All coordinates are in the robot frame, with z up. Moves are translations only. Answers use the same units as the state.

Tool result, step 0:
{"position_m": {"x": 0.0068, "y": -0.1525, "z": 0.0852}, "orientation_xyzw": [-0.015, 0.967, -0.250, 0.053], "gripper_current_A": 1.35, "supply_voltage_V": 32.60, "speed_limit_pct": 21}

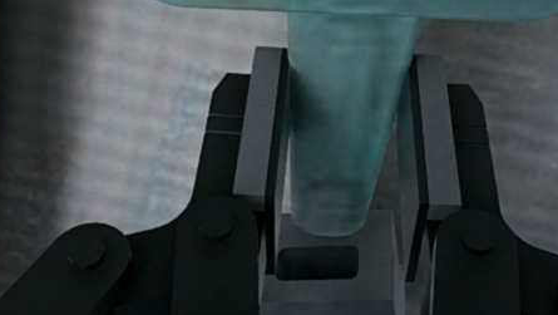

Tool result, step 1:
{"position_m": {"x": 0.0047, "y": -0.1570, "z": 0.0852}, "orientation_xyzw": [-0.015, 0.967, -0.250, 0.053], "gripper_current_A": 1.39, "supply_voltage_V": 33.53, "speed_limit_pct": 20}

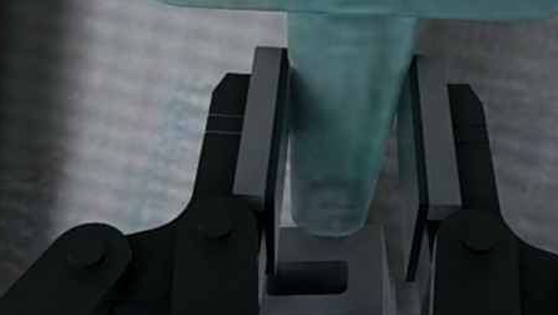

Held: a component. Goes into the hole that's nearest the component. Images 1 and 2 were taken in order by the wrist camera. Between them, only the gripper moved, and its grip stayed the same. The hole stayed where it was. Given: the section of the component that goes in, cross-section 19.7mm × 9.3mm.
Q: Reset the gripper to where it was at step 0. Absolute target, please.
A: {"x": 0.0068, "y": -0.1525, "z": 0.0852}
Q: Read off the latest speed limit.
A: 20%
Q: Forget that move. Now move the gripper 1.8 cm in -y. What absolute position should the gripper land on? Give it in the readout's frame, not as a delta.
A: {"x": 0.0047, "y": -0.1750, "z": 0.0852}
